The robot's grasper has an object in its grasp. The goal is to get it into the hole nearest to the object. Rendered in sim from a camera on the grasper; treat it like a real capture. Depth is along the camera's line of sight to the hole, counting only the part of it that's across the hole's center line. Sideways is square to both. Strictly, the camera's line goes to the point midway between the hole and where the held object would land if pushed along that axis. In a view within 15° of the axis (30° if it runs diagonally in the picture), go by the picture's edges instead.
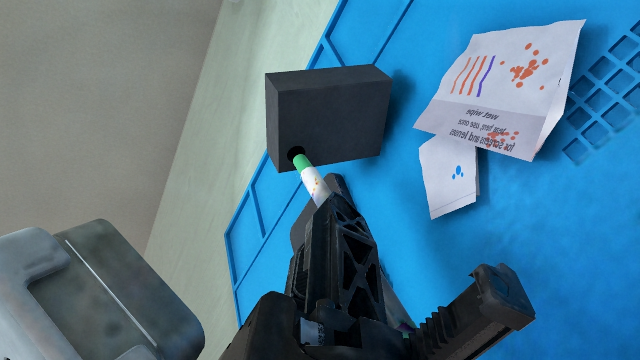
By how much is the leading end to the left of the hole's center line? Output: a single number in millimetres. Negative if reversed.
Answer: 0.1
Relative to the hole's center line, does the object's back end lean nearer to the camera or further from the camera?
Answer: Further
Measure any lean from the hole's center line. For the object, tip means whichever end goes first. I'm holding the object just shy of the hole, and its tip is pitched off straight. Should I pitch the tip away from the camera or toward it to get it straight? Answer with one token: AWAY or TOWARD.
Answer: AWAY
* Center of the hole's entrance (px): (296, 154)
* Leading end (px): (298, 158)
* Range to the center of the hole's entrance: 21.6 cm
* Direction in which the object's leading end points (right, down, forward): [-0.42, -0.67, 0.61]
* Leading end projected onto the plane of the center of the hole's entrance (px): (293, 149)
